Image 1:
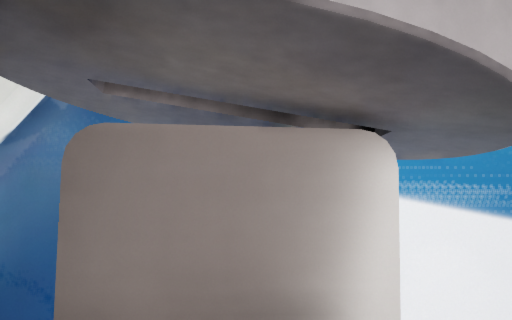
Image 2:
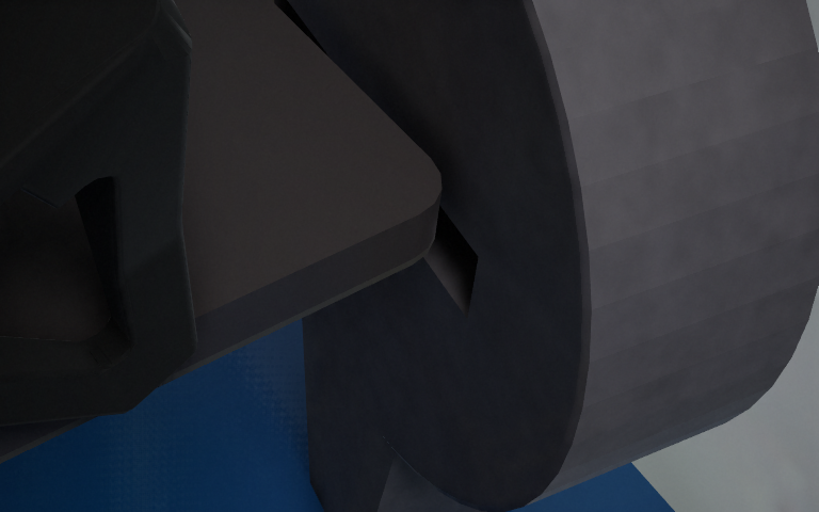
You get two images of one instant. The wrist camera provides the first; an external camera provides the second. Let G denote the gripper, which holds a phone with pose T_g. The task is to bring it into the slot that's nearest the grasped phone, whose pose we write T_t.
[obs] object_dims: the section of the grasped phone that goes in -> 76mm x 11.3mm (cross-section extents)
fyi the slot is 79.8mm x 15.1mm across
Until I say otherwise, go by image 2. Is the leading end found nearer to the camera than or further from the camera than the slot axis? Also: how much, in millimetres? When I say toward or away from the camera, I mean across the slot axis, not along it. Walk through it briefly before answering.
Image 2: leading end at (327, 82), slot at (364, 139)
Image 1: leading end at (234, 129), slot at (241, 111)
Let g be the gap along the axis, d the offset away from image 2's camera, and s the offset downward in image 2
s ≈ -11.3 mm
In image 2 it looks 3.5 mm out along the axis: 0.93 g + 0.37 d + 0.01 s = 3.5
In image 1 it looks -0.7 mm across the axis (right is positive): -0.72 d + 0.69 s = -0.7
Solving: g = 7.8 mm, d = -9.9 mm
So: 9.9 mm nearer

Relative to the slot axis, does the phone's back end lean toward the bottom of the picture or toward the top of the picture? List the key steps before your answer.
Leading end at (327, 82)
50 mm back along its center line: (59, 188)
If it were straight, that would be at (40, 157)
The difference has a component of 35.2 px toward the bottom of the picture
At about 6.45 px/mm, that's 35.2 / 6.45 = 5.5 mm
Its back end leans asin(5.5 / 50) = 6° that way, so its leading end points toward the top of the picture
So: down

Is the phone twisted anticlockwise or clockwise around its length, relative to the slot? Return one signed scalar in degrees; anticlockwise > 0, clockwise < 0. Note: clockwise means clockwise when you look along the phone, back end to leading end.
-1

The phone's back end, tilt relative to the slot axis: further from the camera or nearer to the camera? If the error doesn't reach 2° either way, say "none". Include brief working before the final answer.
If it were straight, the phone would be seen about 69° from end-on
It's seen about 63° from end-on
Its back end leans 69 - 63 = 6° nearer to the camera, so its leading end points further from the camera
So: nearer

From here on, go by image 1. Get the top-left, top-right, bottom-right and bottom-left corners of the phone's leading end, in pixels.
(83, 121), (379, 129), (364, 136), (97, 129)

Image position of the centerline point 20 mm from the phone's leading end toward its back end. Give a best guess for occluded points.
(233, 213)

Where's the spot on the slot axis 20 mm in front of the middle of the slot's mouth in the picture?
(229, 183)

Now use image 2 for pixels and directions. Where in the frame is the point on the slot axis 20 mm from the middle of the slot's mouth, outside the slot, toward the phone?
(262, 167)

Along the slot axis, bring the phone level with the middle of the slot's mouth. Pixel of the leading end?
(367, 72)

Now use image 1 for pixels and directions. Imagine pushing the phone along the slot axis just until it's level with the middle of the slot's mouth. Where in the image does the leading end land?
(240, 98)

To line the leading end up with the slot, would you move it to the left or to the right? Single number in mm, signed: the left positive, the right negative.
-0.8

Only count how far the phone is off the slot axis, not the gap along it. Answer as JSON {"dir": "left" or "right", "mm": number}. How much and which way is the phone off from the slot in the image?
{"dir": "left", "mm": 0.8}

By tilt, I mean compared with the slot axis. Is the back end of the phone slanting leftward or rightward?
It slants rightward.

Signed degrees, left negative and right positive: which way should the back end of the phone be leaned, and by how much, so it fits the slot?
-8°
